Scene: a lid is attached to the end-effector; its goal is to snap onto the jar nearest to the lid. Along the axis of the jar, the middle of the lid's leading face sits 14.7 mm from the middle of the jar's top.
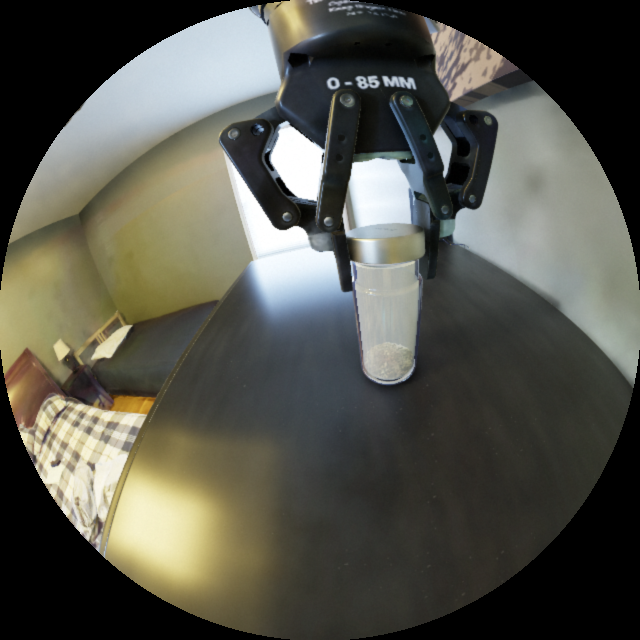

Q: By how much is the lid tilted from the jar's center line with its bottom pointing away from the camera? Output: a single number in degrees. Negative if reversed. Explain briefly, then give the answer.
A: If it were straight, the lid would be seen about 73° from end-on
It's seen about 74° from end-on
Its back end leans 74 - 73 = 1° further from the camera, so its bottom points nearer to the camera
Answer: -1
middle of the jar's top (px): [386, 275]
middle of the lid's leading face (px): [386, 252]
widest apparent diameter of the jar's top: 69 px
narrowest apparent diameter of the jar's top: 28 px
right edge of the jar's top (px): [421, 274]
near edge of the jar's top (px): [387, 292]
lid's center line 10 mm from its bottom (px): [384, 235]
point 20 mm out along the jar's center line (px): [383, 243]
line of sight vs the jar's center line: 67 degrees
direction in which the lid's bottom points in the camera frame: [0.20, 0.83, 0.52]
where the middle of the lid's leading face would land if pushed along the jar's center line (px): [388, 276]
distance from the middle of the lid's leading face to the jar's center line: 1.2 mm
